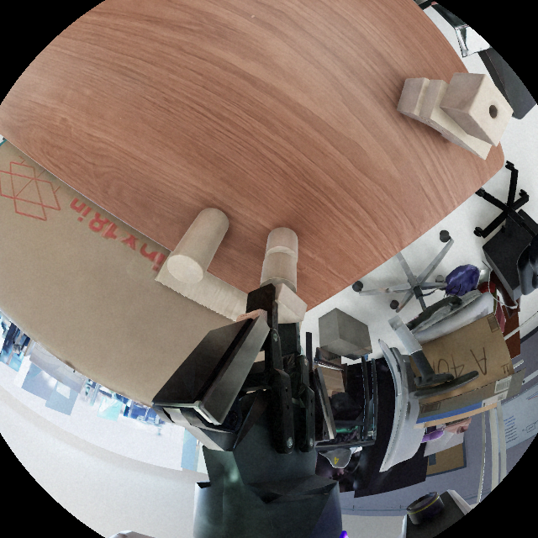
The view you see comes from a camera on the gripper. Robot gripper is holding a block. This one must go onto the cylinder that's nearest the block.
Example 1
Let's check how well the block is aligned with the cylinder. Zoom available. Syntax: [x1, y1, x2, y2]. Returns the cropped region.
[210, 230, 310, 330]
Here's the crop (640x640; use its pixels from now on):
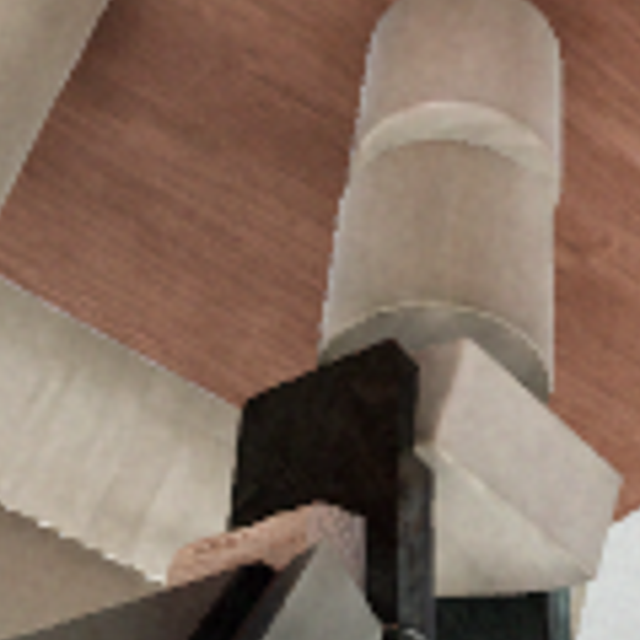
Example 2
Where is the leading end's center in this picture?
(457, 432)
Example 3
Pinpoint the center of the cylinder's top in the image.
(433, 388)
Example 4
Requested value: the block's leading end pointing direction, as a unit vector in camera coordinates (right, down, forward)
[0.29, -0.75, 0.60]
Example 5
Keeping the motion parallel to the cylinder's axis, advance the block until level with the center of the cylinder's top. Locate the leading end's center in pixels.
(459, 392)
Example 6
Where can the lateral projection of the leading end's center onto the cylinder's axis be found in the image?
(430, 427)
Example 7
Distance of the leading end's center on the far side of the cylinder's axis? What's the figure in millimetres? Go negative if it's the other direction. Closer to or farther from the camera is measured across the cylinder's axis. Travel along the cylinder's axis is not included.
1
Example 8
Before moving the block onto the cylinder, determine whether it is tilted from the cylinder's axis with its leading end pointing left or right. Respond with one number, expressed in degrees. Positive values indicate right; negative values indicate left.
12
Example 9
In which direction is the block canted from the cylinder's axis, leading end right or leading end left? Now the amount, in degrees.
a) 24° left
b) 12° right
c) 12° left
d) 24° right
b
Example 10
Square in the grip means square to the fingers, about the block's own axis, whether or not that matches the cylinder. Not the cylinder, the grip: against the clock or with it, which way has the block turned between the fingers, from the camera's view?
against
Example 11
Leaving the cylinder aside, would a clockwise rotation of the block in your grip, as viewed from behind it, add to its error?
No
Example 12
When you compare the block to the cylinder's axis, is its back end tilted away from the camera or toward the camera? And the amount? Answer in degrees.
7° away
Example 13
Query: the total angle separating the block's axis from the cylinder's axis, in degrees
14
